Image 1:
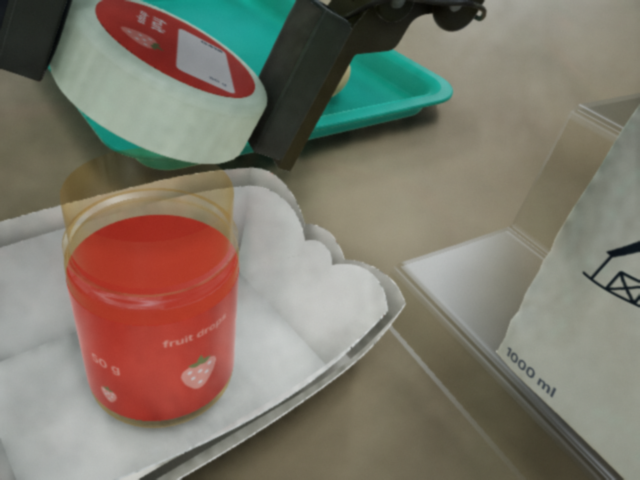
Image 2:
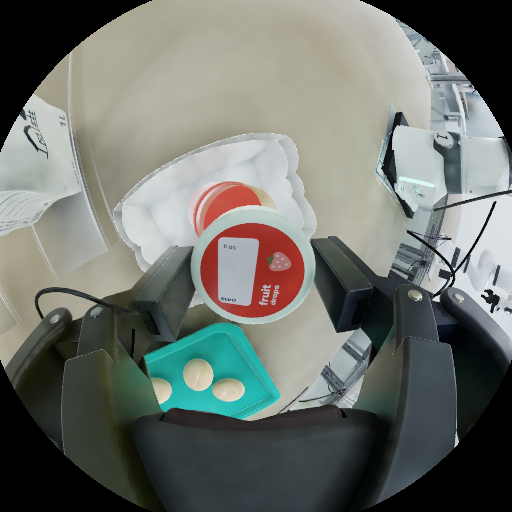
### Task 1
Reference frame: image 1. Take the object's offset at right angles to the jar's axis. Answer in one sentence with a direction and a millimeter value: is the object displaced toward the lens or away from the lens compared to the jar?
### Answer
It is displaced 13 mm away from the lens.

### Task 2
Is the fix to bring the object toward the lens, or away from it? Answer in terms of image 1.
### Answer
Toward the lens, 13 mm.

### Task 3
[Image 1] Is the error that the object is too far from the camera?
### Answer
Yes

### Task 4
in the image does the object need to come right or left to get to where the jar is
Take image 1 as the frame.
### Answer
left

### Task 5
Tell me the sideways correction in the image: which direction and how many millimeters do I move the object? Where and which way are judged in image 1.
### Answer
Left, 3 mm

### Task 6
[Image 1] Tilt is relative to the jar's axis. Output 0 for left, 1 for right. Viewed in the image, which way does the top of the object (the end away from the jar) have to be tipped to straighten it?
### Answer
0

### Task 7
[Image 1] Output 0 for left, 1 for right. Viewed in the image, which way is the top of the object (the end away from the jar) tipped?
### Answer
1
